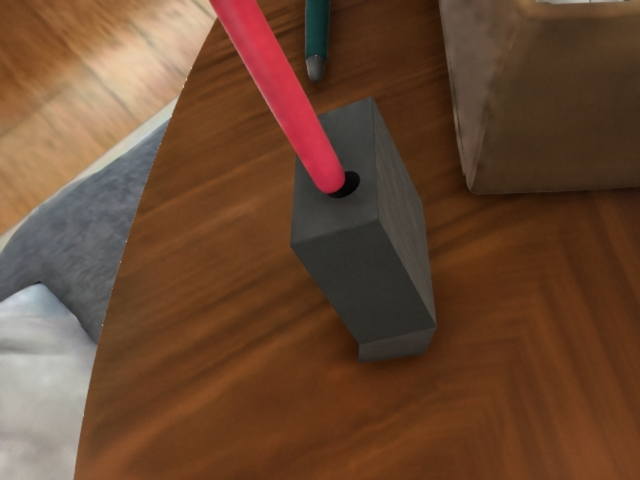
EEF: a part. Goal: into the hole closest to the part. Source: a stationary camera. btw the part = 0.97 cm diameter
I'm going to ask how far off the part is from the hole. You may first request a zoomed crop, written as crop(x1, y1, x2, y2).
crop(240, 70, 410, 240)
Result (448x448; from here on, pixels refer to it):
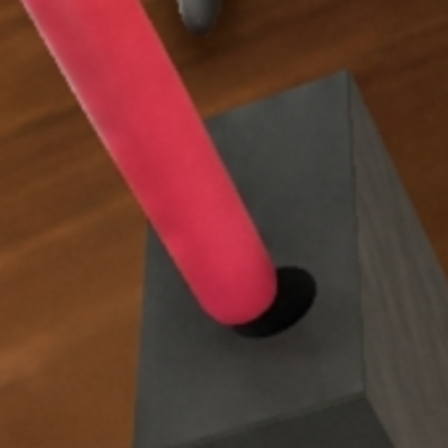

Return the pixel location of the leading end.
(247, 304)

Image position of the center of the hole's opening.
(271, 302)

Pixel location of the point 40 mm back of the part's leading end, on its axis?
(85, 10)

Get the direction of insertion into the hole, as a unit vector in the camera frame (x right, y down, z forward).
[0.41, 0.62, 0.67]

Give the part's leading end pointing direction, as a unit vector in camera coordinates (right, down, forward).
[0.39, 0.63, 0.67]

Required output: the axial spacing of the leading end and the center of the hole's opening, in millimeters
1.3 mm

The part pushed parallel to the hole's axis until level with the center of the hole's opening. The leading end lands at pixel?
(252, 312)

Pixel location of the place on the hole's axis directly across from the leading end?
(267, 294)

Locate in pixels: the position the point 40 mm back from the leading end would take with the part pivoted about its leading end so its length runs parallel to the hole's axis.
(78, 12)

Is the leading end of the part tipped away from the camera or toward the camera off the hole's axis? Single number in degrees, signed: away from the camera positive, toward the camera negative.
0

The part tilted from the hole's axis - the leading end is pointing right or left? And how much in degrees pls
left, 1°

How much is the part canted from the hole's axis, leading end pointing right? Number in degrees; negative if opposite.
-1
